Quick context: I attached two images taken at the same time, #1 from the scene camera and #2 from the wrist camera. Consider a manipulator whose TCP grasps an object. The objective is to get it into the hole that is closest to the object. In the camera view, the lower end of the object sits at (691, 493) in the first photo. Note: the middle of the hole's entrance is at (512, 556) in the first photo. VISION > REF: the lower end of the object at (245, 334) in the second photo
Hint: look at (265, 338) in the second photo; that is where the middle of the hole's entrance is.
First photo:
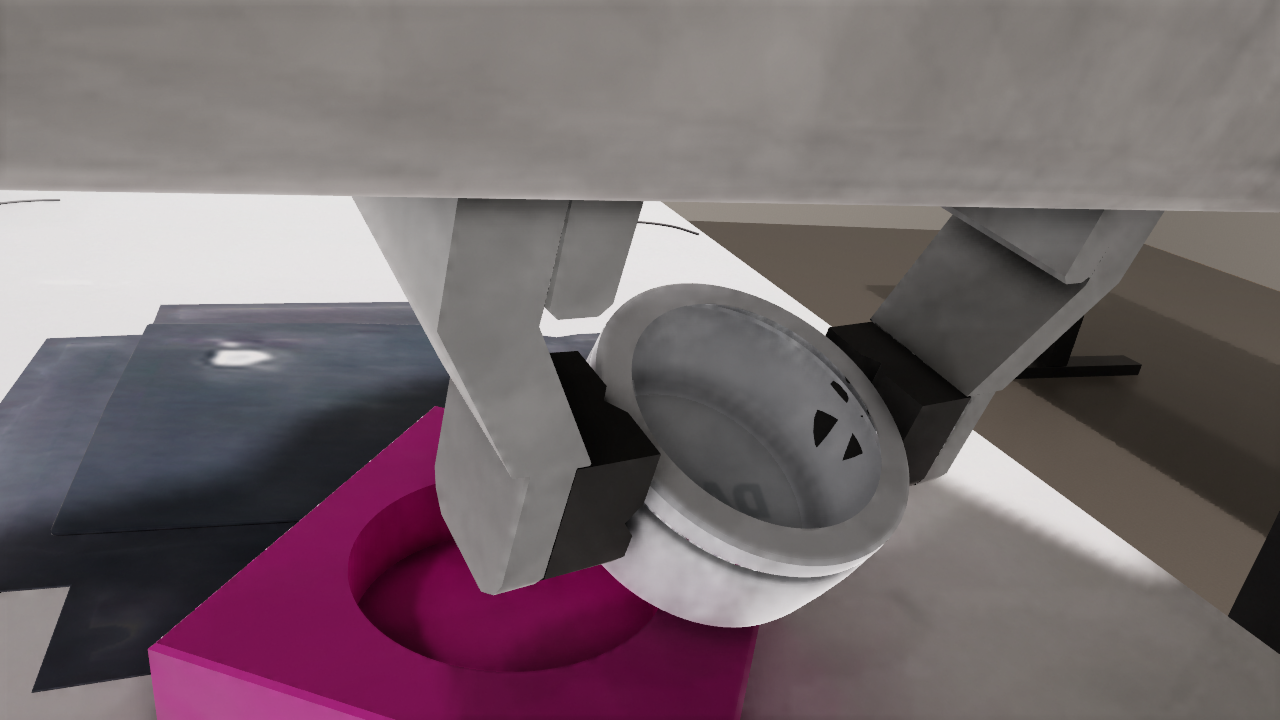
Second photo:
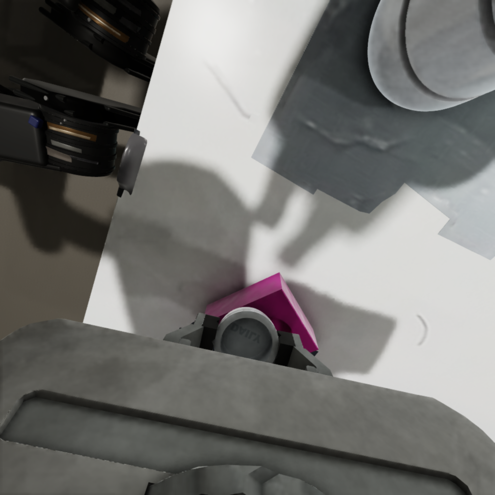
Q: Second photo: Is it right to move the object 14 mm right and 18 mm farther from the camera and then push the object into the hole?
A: Not yet. Tilt the object's tail end 4 degrees left and 27 degrees farther from the camera, pivoting on its leading end. Then make that move, and push it straight in.
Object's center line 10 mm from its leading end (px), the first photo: (725, 450)
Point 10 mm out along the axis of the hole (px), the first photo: (517, 494)
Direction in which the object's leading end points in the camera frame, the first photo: [-0.38, 0.64, 0.67]
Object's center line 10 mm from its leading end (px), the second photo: (246, 339)
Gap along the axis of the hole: 14 mm
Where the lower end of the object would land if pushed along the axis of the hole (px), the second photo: (246, 320)
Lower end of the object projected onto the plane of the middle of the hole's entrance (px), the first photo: (676, 581)
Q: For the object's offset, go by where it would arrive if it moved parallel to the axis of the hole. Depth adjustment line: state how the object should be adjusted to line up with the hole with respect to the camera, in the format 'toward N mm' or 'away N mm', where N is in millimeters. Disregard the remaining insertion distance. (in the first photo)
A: away 1 mm
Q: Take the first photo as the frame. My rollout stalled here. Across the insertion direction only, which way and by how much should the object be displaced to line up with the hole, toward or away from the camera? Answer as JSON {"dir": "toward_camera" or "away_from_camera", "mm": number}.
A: {"dir": "away_from_camera", "mm": 1}
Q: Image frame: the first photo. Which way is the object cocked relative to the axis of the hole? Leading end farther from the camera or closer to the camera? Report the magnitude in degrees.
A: 22 degrees farther
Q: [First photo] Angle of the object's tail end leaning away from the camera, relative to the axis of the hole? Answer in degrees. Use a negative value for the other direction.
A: -22
